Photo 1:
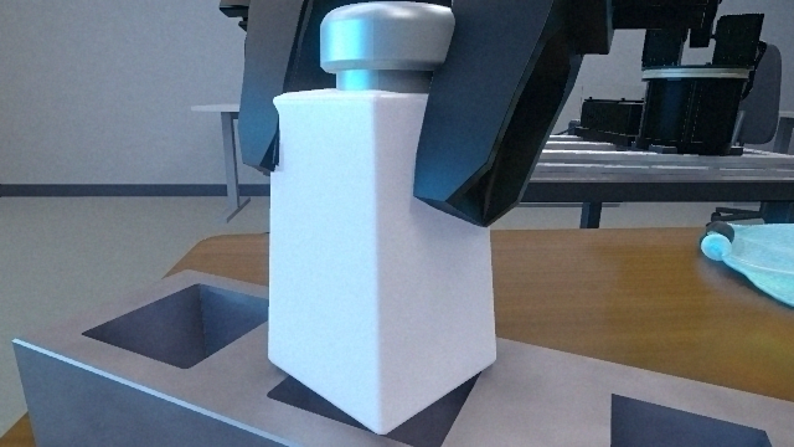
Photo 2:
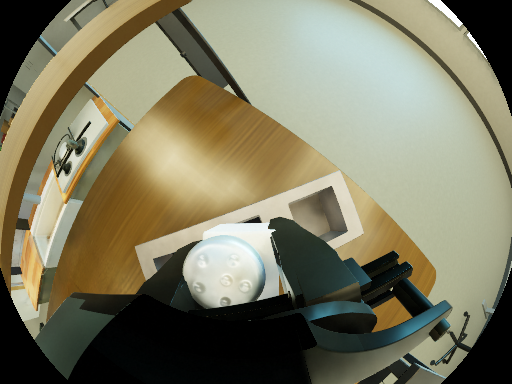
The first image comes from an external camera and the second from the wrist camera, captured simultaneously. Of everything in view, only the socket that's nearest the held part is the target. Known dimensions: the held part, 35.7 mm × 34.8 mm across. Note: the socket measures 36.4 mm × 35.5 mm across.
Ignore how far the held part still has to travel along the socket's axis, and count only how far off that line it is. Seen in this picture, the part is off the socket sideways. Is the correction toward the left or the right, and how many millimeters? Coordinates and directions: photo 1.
Toward the right, 1 mm
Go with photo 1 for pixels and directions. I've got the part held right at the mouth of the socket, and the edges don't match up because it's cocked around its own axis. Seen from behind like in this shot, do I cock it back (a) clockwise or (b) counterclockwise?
b
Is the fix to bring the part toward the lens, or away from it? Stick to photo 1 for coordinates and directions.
Toward the lens, 2 mm.
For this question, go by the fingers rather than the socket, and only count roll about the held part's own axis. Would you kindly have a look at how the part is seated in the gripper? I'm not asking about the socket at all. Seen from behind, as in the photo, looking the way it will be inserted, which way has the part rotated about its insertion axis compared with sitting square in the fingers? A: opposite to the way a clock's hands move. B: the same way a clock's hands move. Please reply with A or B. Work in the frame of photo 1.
B
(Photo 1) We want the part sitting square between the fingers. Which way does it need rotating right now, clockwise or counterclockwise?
It needs rotating counterclockwise, by 13.3°.
